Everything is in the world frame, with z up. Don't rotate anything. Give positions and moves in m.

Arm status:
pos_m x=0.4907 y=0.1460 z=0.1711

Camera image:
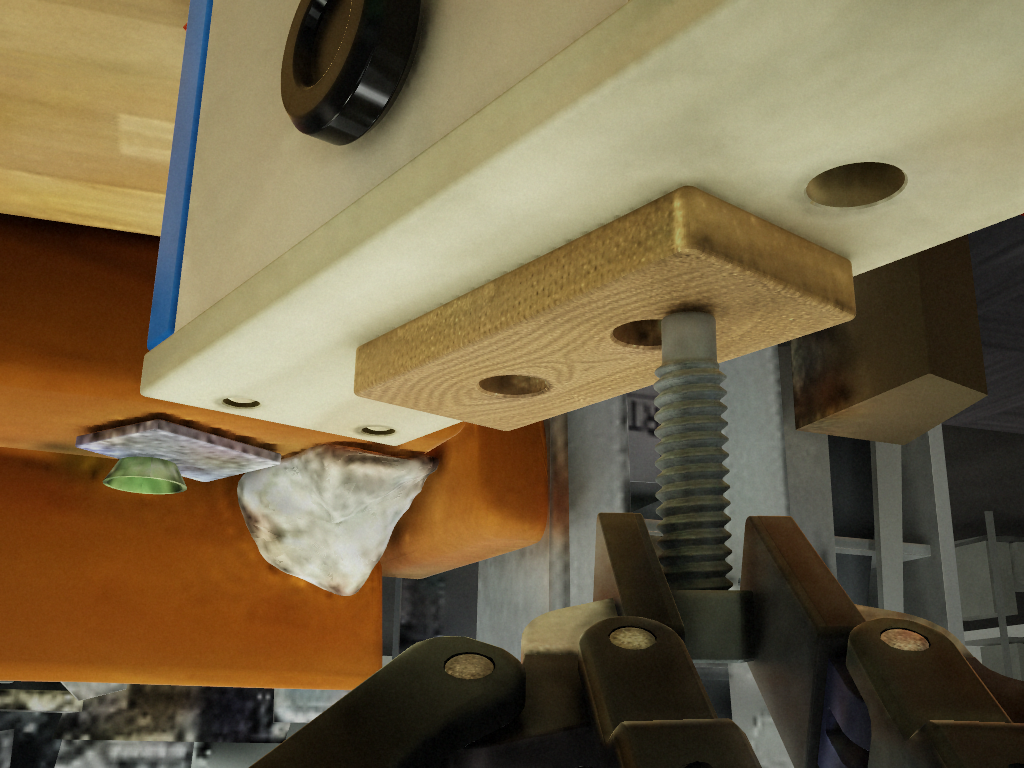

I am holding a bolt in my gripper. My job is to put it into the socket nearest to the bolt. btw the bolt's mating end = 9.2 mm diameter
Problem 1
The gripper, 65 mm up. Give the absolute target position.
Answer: x=0.4907 y=0.1460 z=0.2361
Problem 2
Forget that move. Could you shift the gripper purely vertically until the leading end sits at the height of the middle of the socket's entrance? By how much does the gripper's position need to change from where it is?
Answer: x=0.0000 y=0.0000 z=-0.0007
